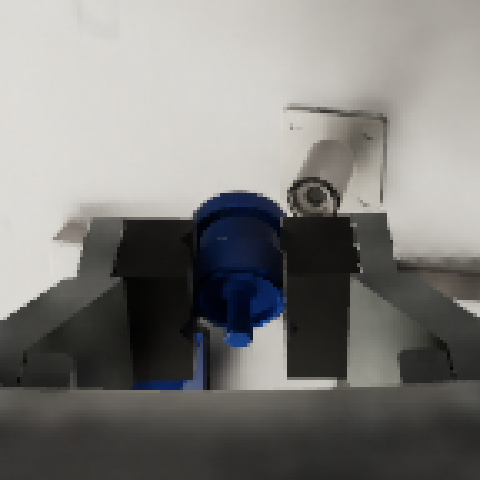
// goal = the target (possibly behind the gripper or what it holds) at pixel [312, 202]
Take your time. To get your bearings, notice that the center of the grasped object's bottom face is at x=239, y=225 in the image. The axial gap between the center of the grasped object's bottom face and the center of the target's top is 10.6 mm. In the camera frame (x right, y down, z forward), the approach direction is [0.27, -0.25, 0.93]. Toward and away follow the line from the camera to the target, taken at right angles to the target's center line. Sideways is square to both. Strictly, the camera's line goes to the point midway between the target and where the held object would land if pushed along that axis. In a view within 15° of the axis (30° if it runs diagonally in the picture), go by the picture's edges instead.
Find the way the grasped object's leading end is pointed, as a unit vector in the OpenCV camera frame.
[0.01, -0.51, 0.86]
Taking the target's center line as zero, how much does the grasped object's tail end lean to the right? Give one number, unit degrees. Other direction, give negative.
+19
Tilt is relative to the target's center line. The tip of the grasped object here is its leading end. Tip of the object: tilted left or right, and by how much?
Left by 19°
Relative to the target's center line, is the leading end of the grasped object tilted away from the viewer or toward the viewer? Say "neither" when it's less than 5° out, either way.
Toward
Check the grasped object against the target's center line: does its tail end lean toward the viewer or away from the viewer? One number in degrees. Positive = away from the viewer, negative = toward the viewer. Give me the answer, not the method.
+9
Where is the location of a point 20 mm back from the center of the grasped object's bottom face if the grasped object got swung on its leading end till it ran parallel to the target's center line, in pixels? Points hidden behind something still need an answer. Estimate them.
x=199, y=295
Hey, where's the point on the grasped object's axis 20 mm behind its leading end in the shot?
x=239, y=328
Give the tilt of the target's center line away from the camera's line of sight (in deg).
29°
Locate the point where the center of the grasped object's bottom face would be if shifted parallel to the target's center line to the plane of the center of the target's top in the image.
x=257, y=193
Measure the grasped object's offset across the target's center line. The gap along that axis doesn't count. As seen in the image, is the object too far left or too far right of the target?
Too far left
